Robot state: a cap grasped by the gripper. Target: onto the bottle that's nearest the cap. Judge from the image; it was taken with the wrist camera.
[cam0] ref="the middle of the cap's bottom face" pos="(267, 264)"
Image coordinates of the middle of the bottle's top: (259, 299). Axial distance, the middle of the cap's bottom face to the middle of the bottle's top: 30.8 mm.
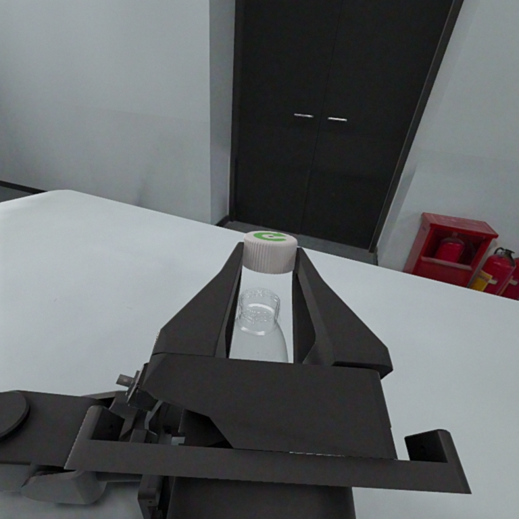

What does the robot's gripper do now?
Tilt the cap's back end 12° nearer to the camera, pivoting on its leading end. Shift the cap 2.5 mm to the left and 4.5 mm further from the camera. Then slide it straight on.

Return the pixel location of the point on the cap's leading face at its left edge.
(241, 261)

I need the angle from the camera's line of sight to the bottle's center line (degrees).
51

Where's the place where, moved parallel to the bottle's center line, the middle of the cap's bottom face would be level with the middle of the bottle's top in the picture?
(262, 304)

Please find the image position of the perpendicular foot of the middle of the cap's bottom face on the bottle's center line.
(264, 260)
